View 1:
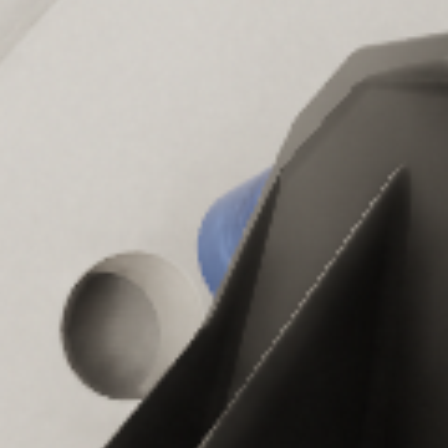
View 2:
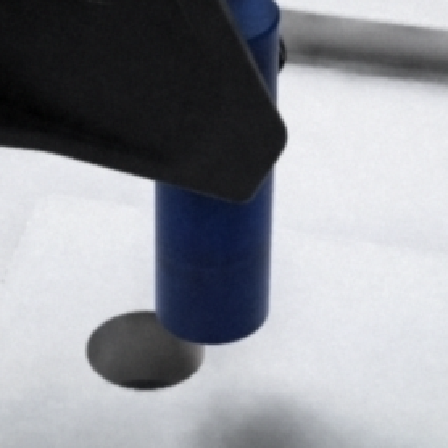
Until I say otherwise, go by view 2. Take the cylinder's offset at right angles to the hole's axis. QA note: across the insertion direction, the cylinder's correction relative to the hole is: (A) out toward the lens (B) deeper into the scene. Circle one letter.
B

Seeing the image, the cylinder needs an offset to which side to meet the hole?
The left

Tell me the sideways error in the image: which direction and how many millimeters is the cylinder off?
Right, 9.2 mm

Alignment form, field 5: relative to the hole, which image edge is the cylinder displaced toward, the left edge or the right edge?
Right edge
